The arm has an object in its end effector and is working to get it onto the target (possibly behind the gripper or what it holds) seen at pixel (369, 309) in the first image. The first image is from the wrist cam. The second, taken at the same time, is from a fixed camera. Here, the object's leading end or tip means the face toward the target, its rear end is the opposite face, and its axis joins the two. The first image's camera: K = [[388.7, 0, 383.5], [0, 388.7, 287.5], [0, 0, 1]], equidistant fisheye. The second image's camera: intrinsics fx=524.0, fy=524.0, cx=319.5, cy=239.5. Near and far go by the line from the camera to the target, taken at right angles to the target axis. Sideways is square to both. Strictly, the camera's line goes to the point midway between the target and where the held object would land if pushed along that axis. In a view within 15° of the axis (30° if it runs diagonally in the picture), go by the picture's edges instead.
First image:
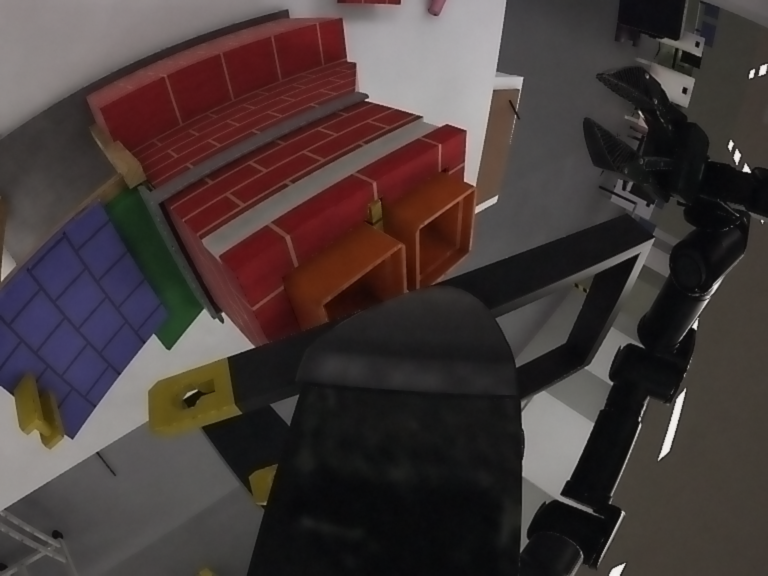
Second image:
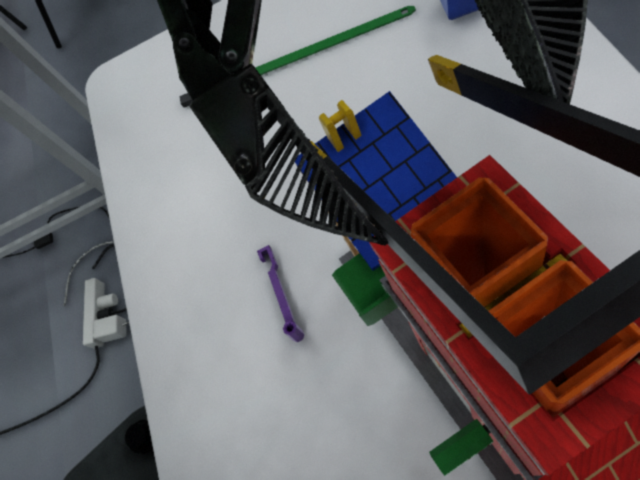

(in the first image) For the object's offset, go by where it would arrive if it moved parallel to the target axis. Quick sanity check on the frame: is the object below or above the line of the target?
Below
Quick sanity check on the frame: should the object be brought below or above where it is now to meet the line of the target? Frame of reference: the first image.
Above
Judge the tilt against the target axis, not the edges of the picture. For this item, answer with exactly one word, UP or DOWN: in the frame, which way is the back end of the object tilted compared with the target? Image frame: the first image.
DOWN
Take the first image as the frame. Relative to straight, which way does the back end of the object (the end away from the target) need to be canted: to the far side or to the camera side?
Far side
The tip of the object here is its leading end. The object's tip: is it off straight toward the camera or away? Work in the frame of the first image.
Away, by 12°.
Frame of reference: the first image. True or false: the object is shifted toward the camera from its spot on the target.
True
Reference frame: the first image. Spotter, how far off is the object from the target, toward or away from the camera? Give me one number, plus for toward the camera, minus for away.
+4.2 mm
